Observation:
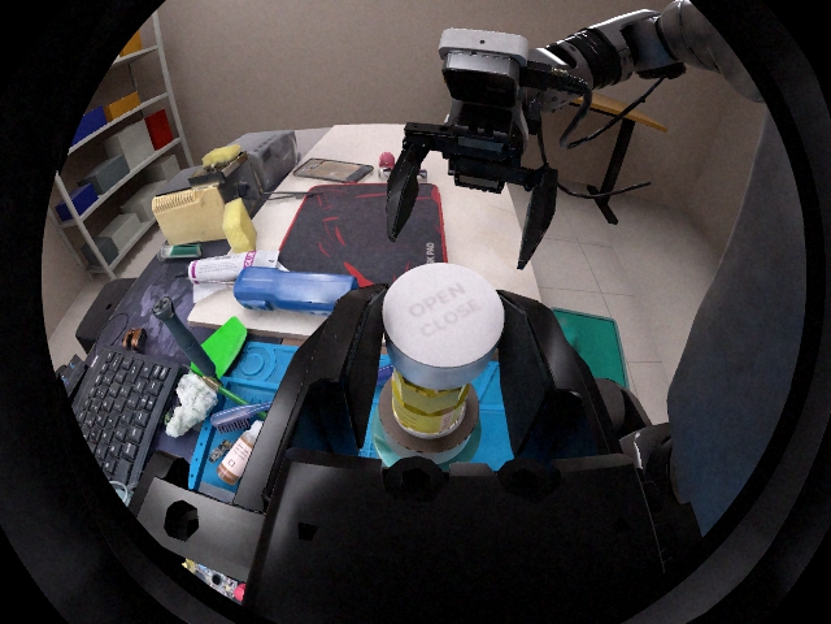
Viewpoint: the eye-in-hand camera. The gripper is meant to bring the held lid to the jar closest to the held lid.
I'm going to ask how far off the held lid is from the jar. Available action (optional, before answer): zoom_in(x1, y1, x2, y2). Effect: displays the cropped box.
zoom_in(330, 270, 530, 470)
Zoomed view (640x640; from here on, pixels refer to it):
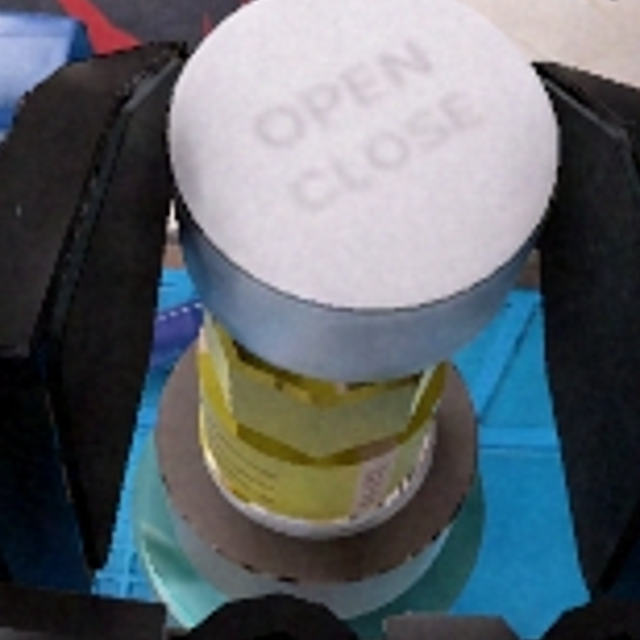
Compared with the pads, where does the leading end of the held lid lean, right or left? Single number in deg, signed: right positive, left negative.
0
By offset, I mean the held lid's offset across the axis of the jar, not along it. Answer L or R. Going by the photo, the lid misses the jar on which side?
R
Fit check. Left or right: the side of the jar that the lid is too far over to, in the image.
Right
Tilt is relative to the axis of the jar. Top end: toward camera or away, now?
toward
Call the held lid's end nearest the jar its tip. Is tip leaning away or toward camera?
away
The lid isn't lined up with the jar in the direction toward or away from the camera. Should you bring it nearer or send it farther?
Farther
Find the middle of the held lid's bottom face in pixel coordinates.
x=352, y=218
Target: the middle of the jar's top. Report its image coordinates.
x=329, y=294
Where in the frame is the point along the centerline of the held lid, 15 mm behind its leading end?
x=364, y=138
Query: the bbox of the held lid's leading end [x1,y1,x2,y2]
[178, 76, 522, 383]
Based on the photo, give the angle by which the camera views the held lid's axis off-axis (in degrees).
28 degrees
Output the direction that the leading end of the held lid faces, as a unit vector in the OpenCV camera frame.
[0.00, 0.53, 0.85]
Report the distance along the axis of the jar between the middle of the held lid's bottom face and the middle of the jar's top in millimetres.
22 mm
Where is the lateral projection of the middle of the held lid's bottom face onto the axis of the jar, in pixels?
x=341, y=183
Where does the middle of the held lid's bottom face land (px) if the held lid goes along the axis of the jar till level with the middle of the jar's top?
x=338, y=326
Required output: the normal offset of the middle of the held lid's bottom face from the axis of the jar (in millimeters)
5 mm
